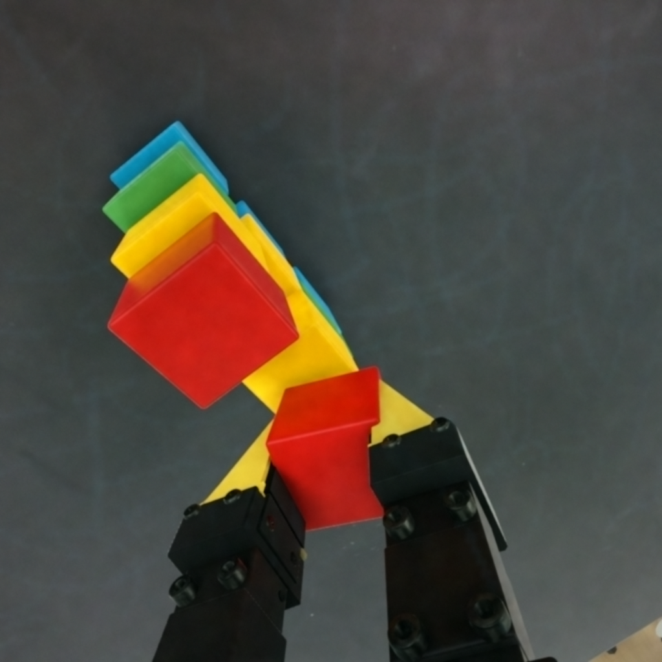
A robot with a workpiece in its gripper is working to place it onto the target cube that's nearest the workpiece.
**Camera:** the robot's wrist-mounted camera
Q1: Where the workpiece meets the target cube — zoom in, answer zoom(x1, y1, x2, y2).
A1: zoom(160, 260, 460, 560)
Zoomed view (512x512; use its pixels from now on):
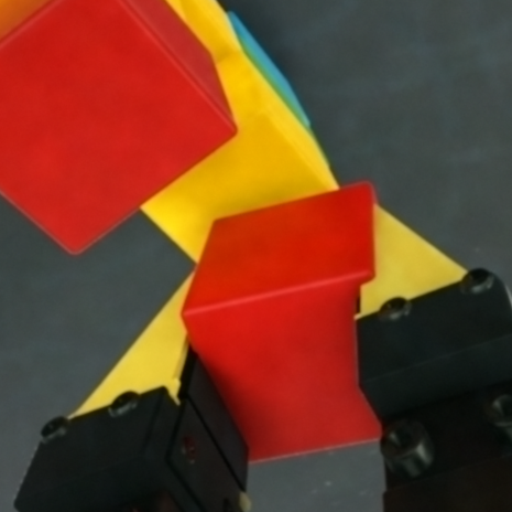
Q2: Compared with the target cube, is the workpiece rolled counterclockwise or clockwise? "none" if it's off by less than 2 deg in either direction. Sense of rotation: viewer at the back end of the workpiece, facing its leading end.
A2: Clockwise
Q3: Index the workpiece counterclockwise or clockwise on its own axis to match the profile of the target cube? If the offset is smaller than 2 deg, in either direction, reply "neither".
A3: Counterclockwise
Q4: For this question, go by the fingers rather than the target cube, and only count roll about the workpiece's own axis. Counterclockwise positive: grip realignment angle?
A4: +8°
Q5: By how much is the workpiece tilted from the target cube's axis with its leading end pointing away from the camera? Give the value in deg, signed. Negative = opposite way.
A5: 11
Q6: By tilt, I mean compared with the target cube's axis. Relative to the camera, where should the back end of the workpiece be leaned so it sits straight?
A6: Away from the camera
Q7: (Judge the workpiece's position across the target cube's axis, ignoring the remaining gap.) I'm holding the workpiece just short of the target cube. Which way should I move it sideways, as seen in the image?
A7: Left.
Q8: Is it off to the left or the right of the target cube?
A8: right
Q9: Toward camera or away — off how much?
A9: 10.5 mm away from the camera.
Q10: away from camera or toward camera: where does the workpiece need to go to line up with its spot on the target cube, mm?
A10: toward camera, 10.5 mm
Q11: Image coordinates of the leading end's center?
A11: (313, 268)
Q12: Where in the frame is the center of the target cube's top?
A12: (247, 207)
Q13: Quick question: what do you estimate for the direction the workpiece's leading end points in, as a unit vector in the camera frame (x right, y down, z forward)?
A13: [0.08, -0.36, 0.93]
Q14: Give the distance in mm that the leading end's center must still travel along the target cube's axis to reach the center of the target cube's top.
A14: 10.9 mm
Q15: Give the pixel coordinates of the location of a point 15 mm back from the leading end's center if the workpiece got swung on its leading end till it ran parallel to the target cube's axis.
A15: (335, 322)
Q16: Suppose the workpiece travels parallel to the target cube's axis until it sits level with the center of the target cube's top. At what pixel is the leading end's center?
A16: (299, 235)
